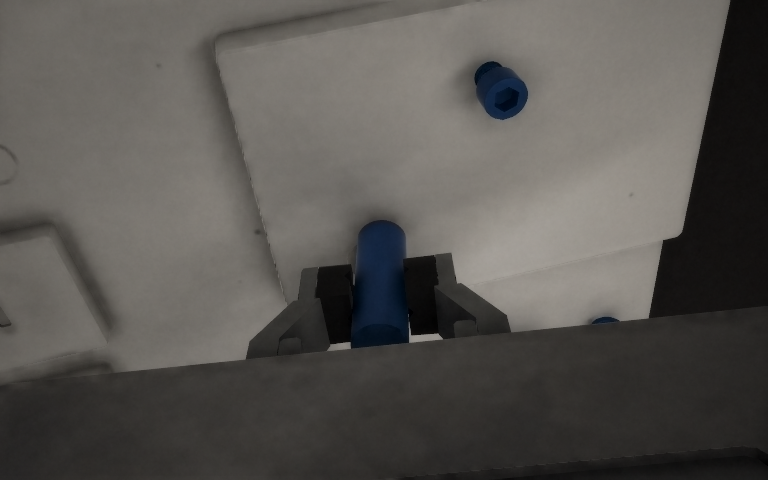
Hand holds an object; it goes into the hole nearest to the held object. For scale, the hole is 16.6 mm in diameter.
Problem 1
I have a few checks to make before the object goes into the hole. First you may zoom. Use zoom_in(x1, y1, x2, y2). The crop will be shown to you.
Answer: zoom_in(280, 170, 490, 380)
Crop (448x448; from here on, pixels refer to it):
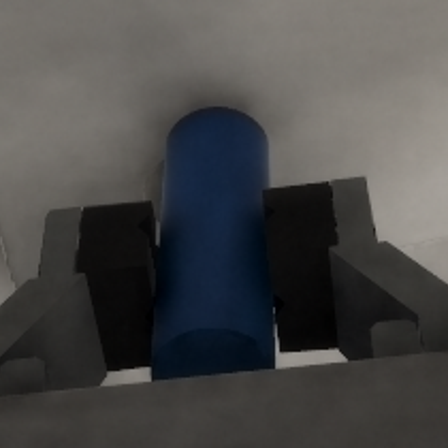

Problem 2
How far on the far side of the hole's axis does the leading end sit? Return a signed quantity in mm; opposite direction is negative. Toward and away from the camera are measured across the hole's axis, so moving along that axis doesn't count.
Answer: -10

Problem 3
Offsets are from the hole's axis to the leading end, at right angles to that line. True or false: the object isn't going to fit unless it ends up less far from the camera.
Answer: False

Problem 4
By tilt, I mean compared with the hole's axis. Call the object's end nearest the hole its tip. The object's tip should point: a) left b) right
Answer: a

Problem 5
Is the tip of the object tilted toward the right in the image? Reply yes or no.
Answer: yes

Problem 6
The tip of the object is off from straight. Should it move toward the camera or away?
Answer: toward

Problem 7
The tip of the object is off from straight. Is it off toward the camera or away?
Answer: away
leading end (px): (217, 147)
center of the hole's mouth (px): (195, 189)
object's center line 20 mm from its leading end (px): (216, 228)
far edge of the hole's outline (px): (207, 226)
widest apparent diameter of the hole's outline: 104 px
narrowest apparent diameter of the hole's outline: 79 px
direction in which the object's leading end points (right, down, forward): [0.01, -0.58, 0.82]
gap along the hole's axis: 3 mm
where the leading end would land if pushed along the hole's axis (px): (212, 134)
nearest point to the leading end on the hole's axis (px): (199, 203)
